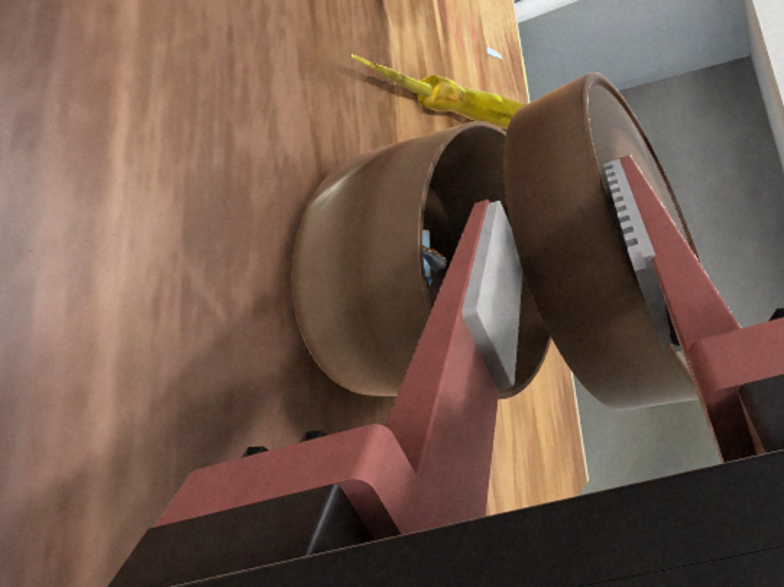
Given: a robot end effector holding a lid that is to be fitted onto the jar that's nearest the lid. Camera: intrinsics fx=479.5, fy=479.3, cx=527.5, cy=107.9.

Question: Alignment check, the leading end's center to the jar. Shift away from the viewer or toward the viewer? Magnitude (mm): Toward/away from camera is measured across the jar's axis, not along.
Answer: Away, 6.1 mm

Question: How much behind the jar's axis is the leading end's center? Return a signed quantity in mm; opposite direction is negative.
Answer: -6.1

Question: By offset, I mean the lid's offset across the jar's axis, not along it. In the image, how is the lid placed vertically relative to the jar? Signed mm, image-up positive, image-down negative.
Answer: -0.9 mm

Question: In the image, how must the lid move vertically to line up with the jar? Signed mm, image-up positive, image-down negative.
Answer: +0.9 mm

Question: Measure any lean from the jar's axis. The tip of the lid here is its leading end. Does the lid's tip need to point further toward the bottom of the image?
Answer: No
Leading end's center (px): (584, 238)
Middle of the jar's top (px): (504, 247)
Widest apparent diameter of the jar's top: 281 px
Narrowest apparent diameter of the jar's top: 138 px
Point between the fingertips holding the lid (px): (562, 213)
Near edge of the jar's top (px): (419, 259)
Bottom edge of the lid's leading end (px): (637, 401)
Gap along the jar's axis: 34.3 mm
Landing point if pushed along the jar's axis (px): (496, 251)
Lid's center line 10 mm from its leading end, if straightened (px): (613, 234)
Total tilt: 10 degrees
